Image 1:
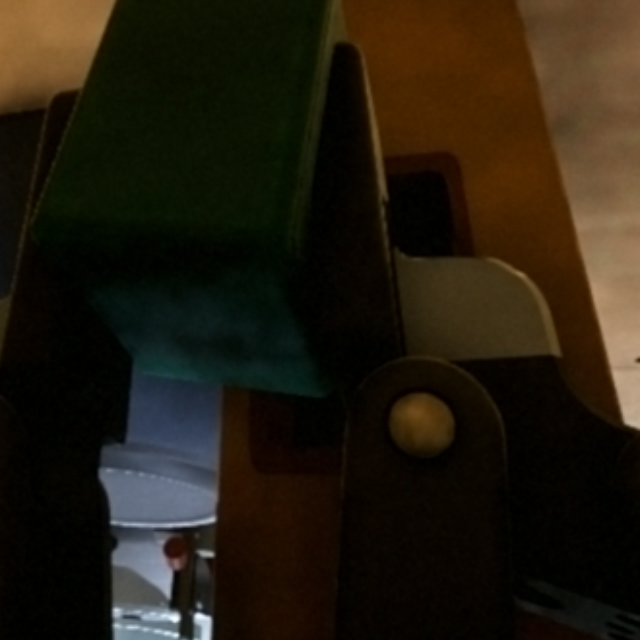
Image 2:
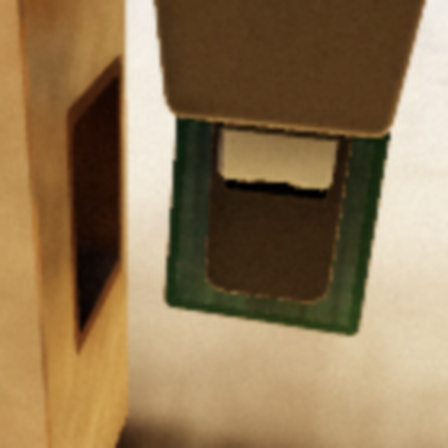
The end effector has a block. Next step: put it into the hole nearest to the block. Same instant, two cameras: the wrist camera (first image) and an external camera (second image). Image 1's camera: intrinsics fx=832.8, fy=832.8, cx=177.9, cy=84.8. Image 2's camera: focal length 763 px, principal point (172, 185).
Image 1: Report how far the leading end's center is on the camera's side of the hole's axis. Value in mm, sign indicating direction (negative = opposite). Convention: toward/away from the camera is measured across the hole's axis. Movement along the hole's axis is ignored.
-5.4
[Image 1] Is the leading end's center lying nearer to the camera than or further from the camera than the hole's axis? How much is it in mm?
5.4 mm further
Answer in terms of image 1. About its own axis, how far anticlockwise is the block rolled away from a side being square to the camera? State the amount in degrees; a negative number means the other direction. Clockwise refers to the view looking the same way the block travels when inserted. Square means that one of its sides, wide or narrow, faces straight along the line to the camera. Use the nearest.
-29
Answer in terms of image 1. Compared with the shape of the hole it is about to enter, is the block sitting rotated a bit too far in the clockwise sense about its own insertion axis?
Yes
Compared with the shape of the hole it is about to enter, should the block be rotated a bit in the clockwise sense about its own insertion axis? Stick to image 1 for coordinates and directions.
No
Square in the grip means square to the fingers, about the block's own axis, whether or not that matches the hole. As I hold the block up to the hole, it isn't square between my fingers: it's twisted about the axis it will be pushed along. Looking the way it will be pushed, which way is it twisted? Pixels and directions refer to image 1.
Clockwise
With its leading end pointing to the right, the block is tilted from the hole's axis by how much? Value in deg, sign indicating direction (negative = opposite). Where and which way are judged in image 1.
-1
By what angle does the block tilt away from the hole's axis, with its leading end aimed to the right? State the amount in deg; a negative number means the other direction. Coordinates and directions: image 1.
-1
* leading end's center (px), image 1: (257, 247)
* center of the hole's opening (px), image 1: (362, 297)
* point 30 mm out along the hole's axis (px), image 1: (330, 183)
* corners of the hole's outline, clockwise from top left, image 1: (268, 185), (445, 169), (486, 446), (265, 447)
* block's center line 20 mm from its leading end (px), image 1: (224, 163)
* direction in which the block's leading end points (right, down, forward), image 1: [0.27, 0.63, 0.73]
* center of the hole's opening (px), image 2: (99, 202)
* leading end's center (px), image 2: (182, 189)
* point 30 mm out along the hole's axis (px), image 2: (264, 222)
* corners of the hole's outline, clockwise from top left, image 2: (118, 72), (119, 257), (79, 338), (70, 127)
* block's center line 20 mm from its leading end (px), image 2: (285, 203)
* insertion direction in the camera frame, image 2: [-0.98, -0.11, 0.17]
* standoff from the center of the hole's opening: 13.0 mm
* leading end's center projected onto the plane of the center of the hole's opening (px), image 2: (117, 182)
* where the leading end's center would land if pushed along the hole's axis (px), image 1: (276, 289)
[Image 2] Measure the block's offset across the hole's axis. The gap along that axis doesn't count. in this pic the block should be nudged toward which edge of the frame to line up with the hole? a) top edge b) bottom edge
b
